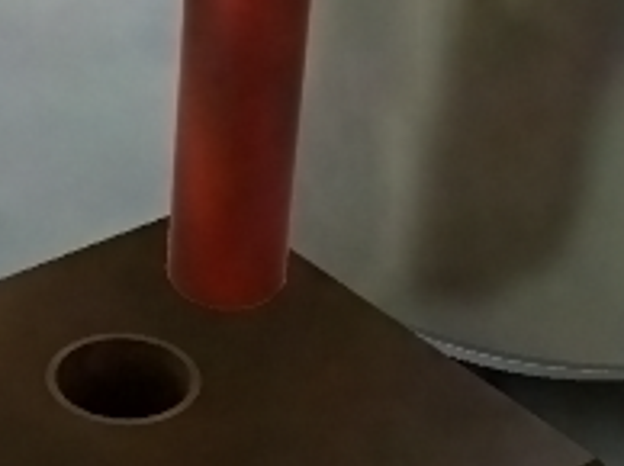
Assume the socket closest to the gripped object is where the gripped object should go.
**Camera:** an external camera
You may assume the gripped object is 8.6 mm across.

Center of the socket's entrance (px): (123, 377)
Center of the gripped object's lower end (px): (225, 277)
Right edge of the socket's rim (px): (192, 382)
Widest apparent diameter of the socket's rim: 137 px
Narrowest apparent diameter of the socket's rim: 80 px
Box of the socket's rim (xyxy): [55, 338, 192, 418]
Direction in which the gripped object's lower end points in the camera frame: [-0.06, 0.85, 0.52]
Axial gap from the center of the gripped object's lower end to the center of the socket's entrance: 8.8 mm
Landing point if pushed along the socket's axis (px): (217, 376)
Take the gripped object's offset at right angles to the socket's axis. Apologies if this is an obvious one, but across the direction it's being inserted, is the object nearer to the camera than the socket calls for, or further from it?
further
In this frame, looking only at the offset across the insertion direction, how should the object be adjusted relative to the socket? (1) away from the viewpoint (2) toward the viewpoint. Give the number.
2
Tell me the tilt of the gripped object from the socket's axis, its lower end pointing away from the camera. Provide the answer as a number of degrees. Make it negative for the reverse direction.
2
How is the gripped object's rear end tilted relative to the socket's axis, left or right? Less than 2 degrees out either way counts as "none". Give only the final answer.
none
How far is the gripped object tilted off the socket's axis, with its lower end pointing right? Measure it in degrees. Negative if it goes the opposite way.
0
